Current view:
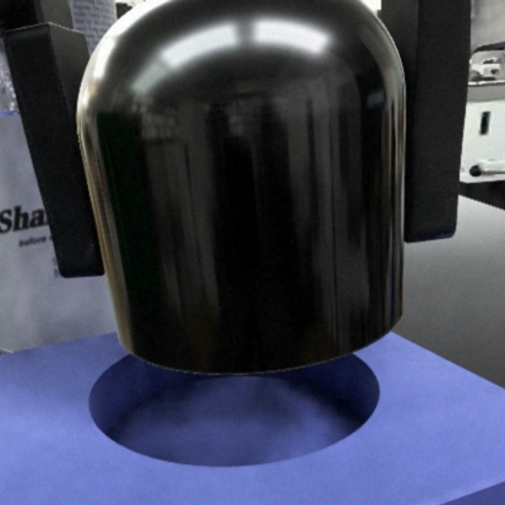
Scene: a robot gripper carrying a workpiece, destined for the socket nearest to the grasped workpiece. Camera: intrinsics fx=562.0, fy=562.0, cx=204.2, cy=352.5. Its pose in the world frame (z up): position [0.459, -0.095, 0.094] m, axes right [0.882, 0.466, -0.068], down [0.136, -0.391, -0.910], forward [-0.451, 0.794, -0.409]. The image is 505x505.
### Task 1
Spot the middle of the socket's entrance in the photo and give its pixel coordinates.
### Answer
(231, 382)

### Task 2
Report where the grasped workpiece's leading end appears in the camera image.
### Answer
(256, 311)

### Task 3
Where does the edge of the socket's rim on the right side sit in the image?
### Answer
(375, 376)

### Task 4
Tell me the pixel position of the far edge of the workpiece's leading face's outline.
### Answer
(251, 271)

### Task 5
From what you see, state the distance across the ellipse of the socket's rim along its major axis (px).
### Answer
290 px

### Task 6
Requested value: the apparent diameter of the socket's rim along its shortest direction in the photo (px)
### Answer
136 px

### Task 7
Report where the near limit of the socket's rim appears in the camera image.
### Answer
(231, 466)

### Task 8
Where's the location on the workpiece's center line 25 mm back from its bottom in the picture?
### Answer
(243, 175)

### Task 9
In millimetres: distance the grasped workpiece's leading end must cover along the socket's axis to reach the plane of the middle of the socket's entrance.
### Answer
12 mm

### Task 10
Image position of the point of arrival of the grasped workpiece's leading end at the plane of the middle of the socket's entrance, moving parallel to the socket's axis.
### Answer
(258, 370)

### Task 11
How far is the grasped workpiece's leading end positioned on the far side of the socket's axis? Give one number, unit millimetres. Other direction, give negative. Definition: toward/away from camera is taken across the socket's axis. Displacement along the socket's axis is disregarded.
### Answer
5

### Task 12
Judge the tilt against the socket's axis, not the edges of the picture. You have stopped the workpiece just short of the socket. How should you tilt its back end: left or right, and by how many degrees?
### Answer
Right, 3°

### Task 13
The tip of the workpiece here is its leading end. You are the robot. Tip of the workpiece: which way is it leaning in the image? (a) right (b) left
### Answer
a

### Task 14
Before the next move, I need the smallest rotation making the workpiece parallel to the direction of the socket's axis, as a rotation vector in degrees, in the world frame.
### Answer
[-2, 3, 0]

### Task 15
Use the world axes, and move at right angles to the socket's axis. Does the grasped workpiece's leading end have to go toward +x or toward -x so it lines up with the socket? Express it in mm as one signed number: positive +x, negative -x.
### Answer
-3

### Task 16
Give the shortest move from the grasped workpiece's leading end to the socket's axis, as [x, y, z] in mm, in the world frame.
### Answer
[-2.7, -6.5, 0.0]

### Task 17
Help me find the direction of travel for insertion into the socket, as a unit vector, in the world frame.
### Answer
[0.00, 0.00, -1.00]
